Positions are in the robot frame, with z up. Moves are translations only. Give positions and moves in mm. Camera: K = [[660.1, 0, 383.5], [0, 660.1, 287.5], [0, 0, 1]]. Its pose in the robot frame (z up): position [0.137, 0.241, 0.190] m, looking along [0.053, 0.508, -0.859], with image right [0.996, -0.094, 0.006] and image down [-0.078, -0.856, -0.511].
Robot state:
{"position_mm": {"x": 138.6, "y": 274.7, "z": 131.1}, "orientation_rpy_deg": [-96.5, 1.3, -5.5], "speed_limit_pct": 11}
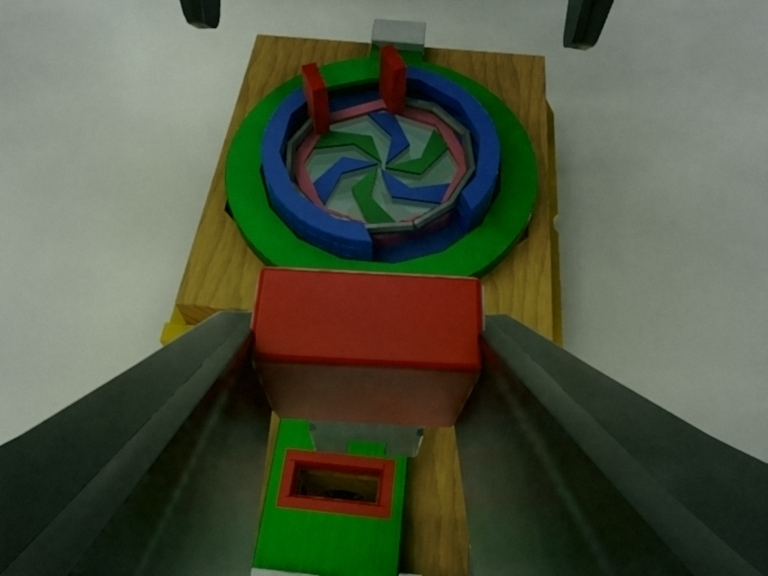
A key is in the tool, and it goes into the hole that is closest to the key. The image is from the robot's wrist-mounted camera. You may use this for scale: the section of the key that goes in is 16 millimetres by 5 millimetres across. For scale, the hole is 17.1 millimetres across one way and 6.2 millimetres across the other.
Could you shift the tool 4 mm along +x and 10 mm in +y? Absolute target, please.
{"x": 142.6, "y": 284.7, "z": 131.1}
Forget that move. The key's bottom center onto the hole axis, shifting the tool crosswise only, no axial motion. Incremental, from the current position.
{"x": -6.4, "y": 1.9, "z": 0.0}
